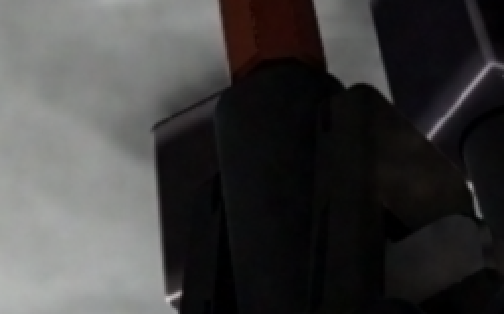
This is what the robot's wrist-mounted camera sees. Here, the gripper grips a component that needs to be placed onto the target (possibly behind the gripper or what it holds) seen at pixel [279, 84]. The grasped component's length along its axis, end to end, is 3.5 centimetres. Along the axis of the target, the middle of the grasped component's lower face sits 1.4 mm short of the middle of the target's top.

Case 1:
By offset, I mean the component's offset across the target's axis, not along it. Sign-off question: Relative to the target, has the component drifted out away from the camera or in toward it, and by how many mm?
Out away from the camera, 3 mm
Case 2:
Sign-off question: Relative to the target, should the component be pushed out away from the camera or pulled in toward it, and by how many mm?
In toward the camera, 3 mm
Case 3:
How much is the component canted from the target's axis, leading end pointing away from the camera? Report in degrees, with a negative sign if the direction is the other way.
-3
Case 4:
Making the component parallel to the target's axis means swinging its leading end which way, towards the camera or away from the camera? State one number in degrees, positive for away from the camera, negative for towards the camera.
3
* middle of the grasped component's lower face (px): x=281, y=108
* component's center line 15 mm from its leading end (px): x=298, y=205
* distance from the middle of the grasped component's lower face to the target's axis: 3 mm
